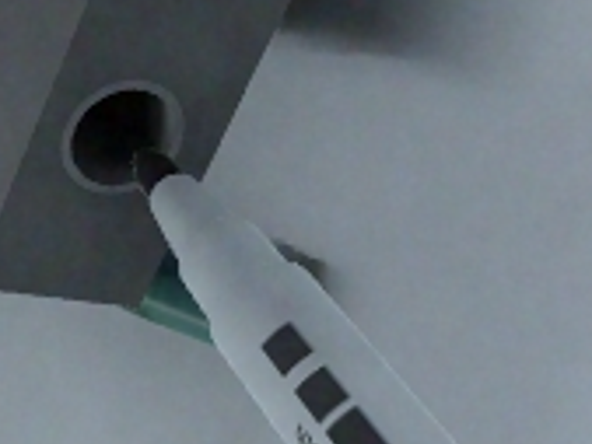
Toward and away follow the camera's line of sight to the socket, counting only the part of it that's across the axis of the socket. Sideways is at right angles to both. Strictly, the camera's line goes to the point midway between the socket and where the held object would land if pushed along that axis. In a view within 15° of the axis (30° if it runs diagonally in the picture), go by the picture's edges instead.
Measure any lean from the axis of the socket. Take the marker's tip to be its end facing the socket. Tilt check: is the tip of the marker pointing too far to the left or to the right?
left
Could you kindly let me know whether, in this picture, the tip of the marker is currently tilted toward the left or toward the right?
The tip is tilted toward the left.
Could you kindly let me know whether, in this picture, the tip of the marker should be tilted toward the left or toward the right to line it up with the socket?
The tip should be tilted toward the right.
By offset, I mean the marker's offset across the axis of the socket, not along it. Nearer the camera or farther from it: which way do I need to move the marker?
Nearer the camera.
